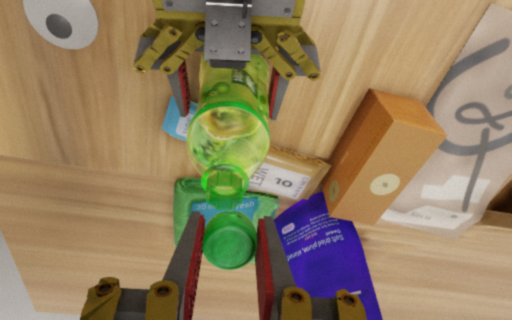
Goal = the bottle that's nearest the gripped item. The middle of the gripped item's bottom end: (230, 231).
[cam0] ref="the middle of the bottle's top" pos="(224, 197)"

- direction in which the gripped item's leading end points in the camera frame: [-0.06, -0.34, 0.94]
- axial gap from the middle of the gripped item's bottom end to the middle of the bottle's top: 26.1 mm
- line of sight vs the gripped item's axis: 32°

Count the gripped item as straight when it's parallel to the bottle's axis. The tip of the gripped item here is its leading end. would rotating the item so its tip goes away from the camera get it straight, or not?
no

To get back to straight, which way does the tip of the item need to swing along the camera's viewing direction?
Toward the camera
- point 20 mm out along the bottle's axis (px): (222, 222)
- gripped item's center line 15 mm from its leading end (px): (229, 246)
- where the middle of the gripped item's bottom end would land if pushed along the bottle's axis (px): (231, 198)
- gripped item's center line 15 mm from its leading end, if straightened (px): (229, 254)
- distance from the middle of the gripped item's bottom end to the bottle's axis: 4.8 mm
